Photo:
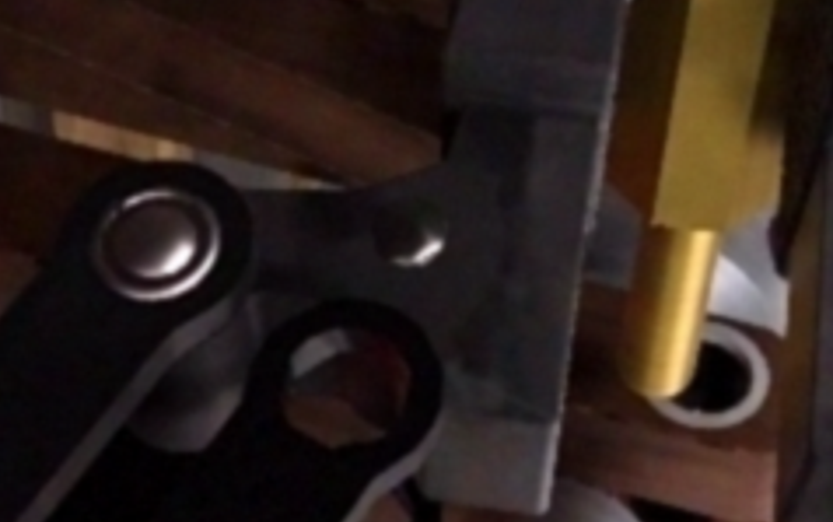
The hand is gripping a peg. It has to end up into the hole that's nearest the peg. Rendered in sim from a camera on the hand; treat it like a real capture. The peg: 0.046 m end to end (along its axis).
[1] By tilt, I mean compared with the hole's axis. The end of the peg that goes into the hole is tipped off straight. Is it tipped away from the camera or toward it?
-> away

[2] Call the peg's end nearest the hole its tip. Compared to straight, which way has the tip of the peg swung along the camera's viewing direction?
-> Away from the camera

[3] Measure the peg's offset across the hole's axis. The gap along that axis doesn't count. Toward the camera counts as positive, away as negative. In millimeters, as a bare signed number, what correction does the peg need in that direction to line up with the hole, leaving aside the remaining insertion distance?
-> -3.2

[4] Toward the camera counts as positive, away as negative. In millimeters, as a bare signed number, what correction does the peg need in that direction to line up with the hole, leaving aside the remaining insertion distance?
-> -3.2

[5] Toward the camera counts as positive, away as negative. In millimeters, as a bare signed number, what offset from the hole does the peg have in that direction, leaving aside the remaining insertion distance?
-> 3.2

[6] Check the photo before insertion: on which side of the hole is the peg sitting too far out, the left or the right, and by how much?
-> The left, 3.2 mm

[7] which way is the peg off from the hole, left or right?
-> left
